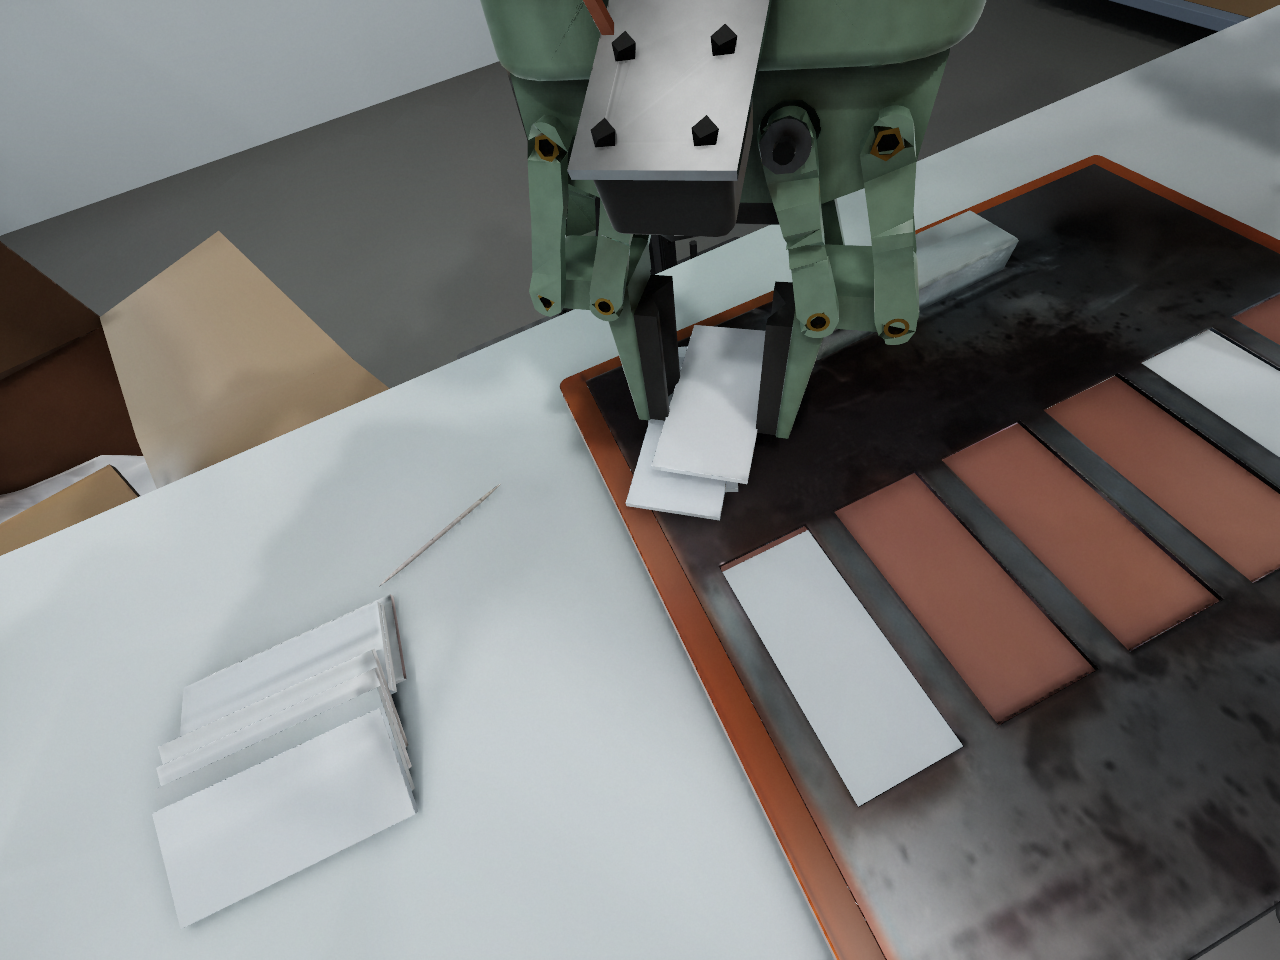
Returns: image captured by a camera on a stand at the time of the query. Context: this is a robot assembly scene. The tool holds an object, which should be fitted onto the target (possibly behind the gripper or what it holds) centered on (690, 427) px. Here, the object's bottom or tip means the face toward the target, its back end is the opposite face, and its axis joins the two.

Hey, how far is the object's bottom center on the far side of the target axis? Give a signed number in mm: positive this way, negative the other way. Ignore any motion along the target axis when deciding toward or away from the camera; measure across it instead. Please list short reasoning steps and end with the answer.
Bottom at (717, 397), target at (690, 427)
Gap along the axis ≈ 5.5 mm
Pushed straight on, it lands at (718, 406)
Its miss has a component of 19.5 px further from the camera
Scale that way ≈ 1.97 px/mm
Offset = 19.5 / 1.97 = 9.9 mm
Answer: 9.9

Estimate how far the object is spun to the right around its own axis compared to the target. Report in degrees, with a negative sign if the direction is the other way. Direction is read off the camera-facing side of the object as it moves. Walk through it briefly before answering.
Across its bottom, its midline runs from (674, 392) to (762, 403)
Matched to the target, that would run from (674, 393) to (762, 402)
So it's rolled about 1° to the left
Answer: -1

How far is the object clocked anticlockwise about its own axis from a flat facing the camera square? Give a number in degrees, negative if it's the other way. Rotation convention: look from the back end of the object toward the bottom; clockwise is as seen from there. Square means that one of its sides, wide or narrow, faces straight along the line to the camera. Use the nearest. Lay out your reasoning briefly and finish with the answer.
Across its bottom, its midline runs from (674, 392) to (762, 403)
Square to the camera, that would run from (673, 398) to (763, 396)
So it's rolled about 11° clockwise
Answer: -11
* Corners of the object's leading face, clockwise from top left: (694, 328), (775, 335), (747, 484), (651, 469)
